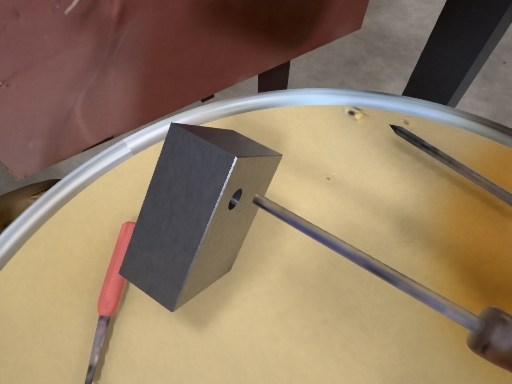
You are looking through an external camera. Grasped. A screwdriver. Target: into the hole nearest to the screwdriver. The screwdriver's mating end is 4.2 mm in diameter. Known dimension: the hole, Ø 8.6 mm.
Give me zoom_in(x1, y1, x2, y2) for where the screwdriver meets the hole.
zoom_in(200, 140, 330, 270)
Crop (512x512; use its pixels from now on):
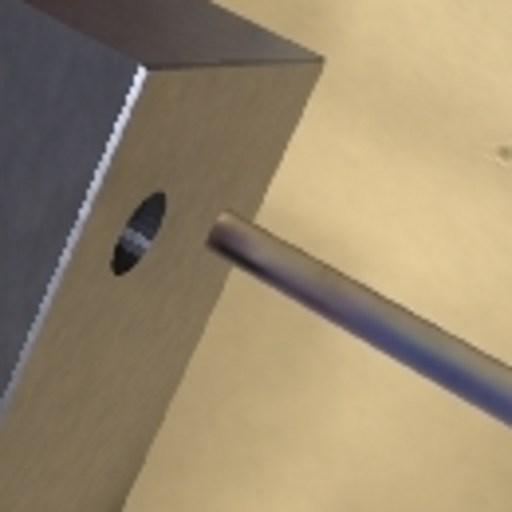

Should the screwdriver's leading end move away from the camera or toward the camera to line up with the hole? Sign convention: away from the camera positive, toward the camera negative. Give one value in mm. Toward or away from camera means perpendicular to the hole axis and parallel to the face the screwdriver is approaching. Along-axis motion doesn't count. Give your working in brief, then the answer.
Leading end at (218, 229), hole at (139, 233)
Gap along the axis ≈ 7.2 mm
Pushed straight in, it lands at (150, 191)
Its miss has a component of 11.0 px toward the camera
Scale that way ≈ 3.72 px/mm
Offset = 11.0 / 3.72 = 3.0 mm
=> +3.0

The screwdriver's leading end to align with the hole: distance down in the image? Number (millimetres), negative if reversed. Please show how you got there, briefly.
Leading end at (218, 229), hole at (139, 233)
Gap along the axis ≈ 7.2 mm
Pushed straight in, it lands at (150, 191)
Its miss has a component of 41.6 px up in the image
Scale that way ≈ 11.21 px/mm
Offset = 41.6 / 11.21 = 3.7 mm
=> +3.7
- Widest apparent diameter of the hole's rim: 96 px
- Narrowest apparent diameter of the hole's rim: 31 px
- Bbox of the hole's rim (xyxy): [111, 190, 166, 275]
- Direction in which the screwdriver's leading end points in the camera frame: [-0.83, -0.47, 0.29]
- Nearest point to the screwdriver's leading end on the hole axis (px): (205, 271)
